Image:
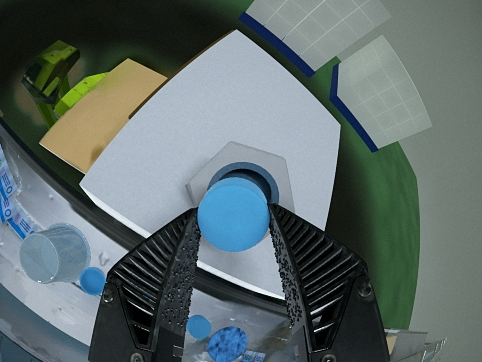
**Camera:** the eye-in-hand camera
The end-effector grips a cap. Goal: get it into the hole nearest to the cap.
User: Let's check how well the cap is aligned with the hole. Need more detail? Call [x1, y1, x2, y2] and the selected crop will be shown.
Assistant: [170, 140, 300, 270]
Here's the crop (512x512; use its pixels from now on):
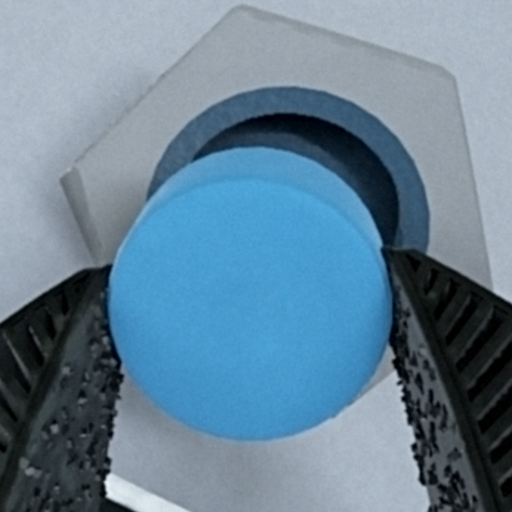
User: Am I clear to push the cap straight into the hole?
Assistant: No. Swing the cap's back end 4° away from the camera, pivoting on its leading end. Shift the cap 3.0 mm right and 2.6 mm away from the camera. Then guide it straight in.
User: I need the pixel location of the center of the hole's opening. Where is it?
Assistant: [286, 230]
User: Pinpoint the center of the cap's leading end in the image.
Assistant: [255, 276]
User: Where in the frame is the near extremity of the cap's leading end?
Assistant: [280, 149]
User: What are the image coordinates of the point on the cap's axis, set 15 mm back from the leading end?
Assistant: [248, 316]
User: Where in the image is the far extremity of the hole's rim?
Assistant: [264, 335]
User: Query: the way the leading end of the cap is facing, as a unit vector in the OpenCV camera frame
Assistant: [0.03, -0.16, 0.99]
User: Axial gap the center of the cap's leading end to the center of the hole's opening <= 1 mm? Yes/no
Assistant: no
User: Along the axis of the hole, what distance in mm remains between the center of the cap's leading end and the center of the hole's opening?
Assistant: 28.9 mm
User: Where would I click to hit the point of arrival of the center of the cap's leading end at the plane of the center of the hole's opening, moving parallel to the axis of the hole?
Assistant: [270, 211]
